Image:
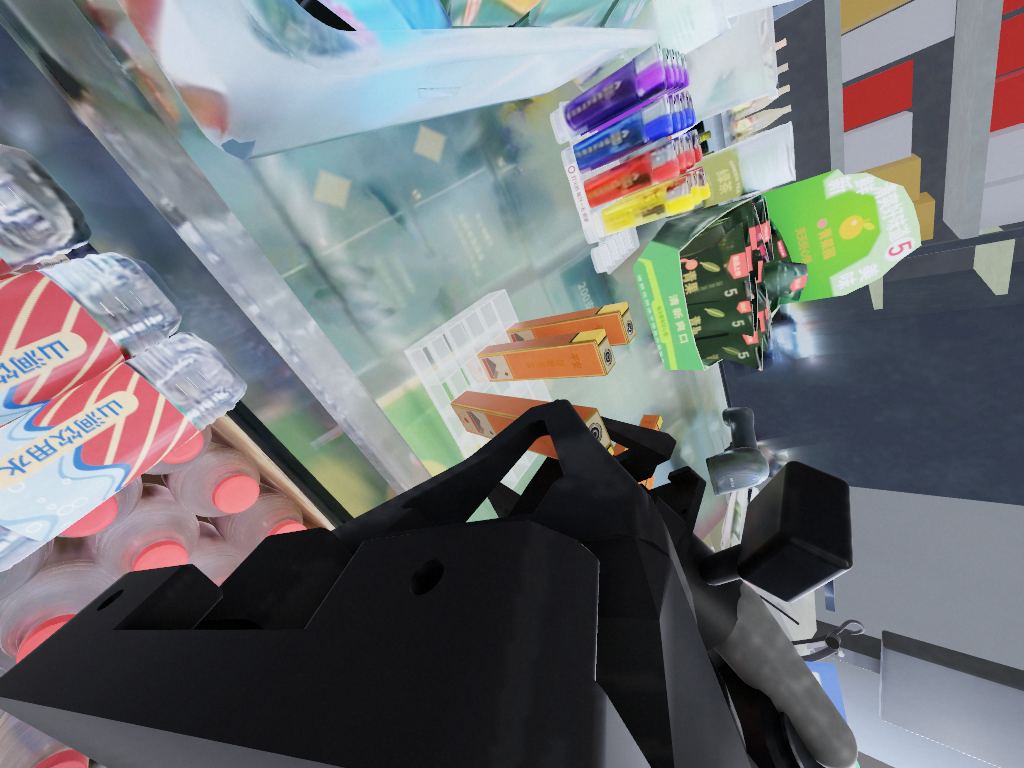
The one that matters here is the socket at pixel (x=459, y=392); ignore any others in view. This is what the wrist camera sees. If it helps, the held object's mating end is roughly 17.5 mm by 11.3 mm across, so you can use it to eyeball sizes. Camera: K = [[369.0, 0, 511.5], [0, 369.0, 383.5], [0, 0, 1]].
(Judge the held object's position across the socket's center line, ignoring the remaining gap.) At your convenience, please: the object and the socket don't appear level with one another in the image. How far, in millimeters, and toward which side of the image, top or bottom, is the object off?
Toward the bottom, 9 mm
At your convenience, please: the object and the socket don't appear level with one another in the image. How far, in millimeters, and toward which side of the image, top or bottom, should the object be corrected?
Toward the top, 9 mm
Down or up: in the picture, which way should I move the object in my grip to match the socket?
up
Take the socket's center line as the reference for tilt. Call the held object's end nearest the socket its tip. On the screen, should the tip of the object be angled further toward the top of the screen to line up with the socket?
No
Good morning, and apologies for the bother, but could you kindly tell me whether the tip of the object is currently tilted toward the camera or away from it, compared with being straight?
Away
